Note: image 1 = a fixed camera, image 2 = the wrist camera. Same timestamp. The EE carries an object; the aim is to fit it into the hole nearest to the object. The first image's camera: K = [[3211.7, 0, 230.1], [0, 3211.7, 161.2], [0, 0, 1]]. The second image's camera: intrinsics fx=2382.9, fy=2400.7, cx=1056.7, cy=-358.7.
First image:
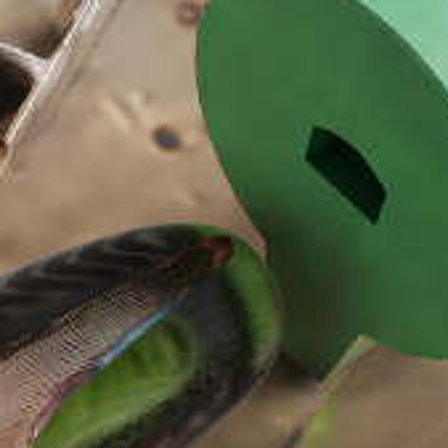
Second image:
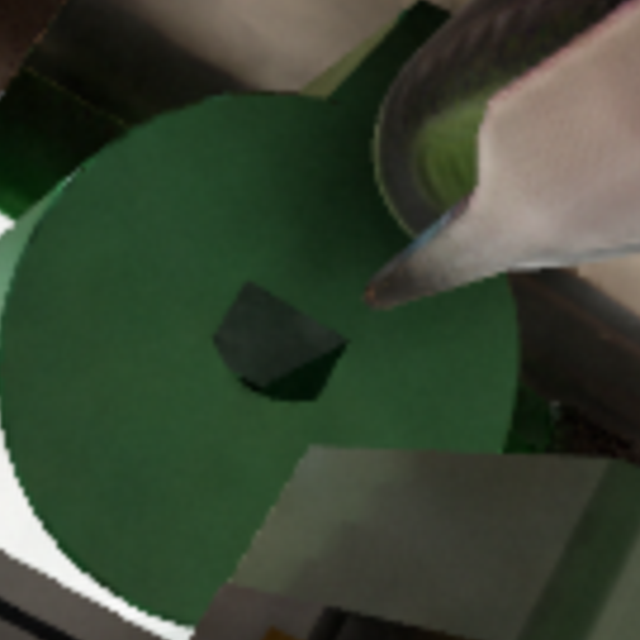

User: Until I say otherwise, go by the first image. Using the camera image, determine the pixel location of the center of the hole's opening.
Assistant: (346, 169)
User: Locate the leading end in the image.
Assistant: (227, 242)
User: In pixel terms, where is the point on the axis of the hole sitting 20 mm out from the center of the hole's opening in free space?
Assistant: (236, 245)
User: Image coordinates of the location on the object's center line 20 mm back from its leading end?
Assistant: (111, 322)
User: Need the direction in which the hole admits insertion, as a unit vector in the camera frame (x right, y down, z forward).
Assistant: [0.72, -0.49, 0.49]
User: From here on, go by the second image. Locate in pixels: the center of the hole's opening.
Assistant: (275, 349)
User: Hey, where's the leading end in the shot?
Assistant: (374, 297)
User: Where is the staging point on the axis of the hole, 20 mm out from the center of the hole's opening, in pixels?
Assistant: (341, 313)
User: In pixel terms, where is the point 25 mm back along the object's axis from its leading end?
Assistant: (475, 241)
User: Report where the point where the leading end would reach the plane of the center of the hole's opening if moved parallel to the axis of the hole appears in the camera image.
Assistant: (313, 331)
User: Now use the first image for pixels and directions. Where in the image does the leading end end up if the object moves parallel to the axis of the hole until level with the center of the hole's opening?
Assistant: (327, 174)
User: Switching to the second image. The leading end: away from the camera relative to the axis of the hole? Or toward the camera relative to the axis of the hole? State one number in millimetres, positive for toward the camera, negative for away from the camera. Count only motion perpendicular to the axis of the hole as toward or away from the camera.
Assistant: -4.7
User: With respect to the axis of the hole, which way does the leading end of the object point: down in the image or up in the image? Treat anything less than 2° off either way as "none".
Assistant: none
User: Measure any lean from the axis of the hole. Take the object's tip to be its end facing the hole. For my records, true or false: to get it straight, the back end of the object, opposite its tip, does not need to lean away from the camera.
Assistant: True
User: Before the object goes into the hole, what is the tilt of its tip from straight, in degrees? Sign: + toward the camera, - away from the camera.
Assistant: +2°
